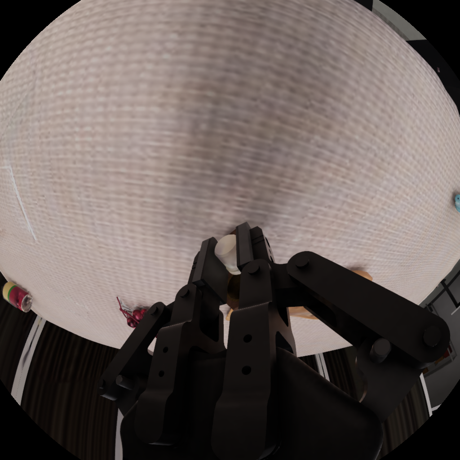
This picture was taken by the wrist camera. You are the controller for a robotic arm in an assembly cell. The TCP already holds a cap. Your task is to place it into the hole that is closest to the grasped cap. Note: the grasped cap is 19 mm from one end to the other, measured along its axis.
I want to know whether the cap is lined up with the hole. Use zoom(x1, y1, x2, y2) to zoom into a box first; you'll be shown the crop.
zoom(190, 230, 290, 330)
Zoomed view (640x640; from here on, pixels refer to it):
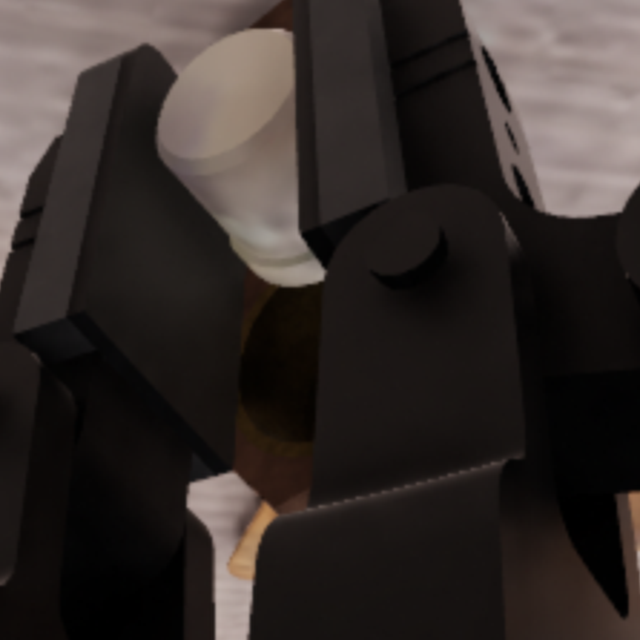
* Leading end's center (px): (320, 212)
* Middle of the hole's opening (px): (317, 345)
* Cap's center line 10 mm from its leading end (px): (272, 149)
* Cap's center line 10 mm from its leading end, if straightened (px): (252, 159)
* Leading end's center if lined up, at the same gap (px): (243, 295)
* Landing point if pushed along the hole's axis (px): (391, 266)
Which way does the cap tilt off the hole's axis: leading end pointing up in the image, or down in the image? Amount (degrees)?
10.1° down
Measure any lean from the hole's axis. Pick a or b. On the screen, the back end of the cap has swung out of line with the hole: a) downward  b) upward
b
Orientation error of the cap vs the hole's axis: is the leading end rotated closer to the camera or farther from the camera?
Farther
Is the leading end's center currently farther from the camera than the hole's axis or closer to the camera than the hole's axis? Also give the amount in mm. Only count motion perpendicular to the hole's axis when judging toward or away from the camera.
2.0 mm closer
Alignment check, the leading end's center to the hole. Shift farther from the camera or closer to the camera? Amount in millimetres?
2.0 mm farther
